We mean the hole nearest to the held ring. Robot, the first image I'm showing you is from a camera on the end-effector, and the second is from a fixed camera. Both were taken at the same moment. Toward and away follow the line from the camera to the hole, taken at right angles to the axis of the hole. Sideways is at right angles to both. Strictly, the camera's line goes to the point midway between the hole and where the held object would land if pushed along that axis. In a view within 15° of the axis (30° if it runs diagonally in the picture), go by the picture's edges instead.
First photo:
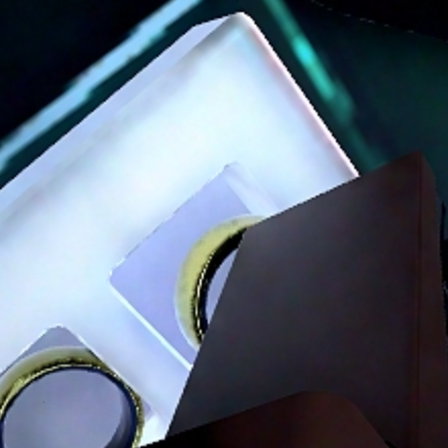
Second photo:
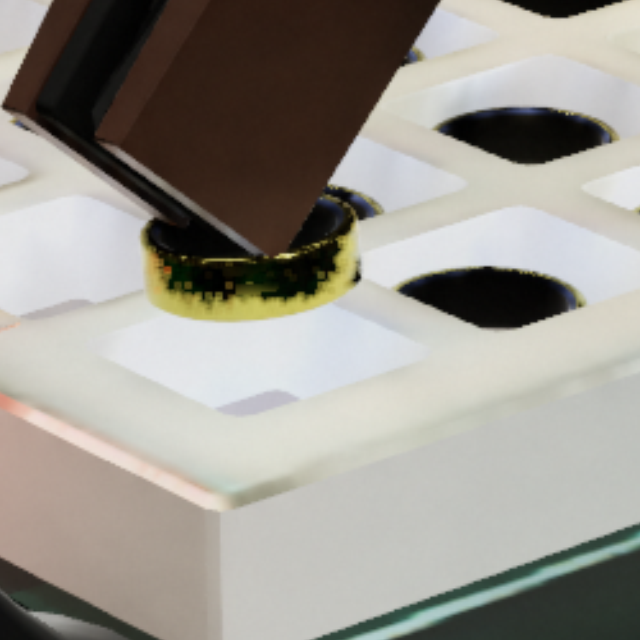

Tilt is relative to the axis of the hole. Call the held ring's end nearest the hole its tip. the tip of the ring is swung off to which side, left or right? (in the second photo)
right
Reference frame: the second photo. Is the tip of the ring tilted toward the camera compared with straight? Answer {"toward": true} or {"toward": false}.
{"toward": true}
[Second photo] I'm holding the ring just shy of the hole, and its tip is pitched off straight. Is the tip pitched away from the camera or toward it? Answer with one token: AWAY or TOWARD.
TOWARD
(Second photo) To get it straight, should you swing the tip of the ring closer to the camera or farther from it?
farther
